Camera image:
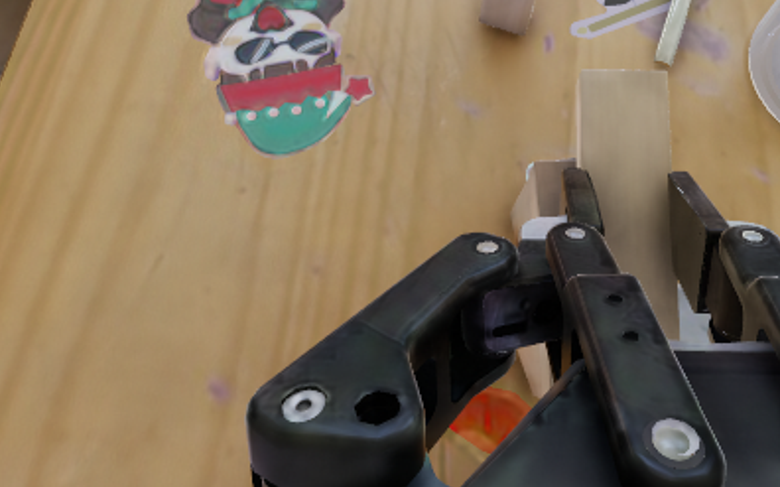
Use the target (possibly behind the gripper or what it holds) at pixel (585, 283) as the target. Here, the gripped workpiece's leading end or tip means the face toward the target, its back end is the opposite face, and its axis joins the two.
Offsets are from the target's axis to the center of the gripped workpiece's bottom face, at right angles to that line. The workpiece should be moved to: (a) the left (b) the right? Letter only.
a
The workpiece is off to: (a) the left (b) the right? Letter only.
b
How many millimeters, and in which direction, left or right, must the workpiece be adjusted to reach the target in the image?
9.3 mm, left
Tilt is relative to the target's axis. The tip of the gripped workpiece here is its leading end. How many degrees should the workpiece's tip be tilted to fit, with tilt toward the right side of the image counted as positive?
-7°
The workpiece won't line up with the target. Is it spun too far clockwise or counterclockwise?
It's spun 4° too far clockwise.
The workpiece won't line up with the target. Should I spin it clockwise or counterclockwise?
Spin it 4° counterclockwise.
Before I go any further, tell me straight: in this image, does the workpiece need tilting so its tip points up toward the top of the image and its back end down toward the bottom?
No
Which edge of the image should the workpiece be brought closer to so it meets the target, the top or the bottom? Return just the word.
bottom
